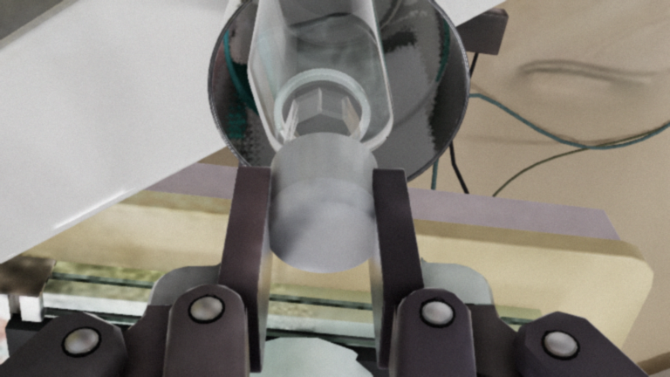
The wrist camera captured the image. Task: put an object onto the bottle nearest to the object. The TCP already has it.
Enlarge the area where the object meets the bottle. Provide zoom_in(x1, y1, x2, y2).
zoom_in(180, 60, 410, 290)
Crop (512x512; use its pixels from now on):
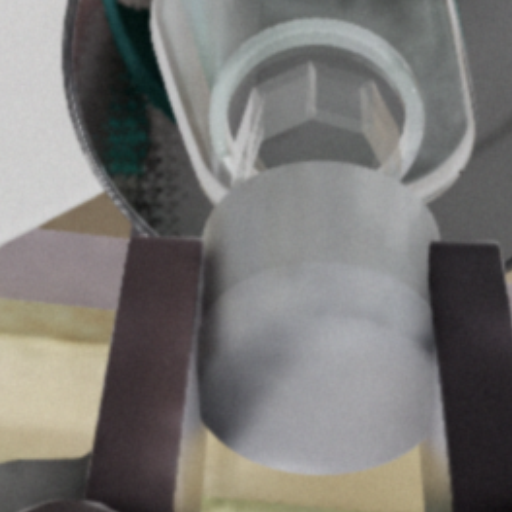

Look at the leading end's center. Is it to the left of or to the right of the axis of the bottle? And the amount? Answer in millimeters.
0 mm

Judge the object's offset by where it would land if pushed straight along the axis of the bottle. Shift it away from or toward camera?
Away

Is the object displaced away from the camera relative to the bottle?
No

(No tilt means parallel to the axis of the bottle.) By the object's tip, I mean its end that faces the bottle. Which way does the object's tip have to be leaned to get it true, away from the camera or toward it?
Away

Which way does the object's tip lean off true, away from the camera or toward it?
Toward
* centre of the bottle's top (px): [316, 183]
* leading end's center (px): [321, 247]
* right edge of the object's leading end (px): [440, 247]
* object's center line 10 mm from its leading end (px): [321, 324]
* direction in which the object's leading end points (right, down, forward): [-0.01, -0.73, 0.68]
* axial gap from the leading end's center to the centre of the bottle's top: 17 mm
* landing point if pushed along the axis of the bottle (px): [320, 160]
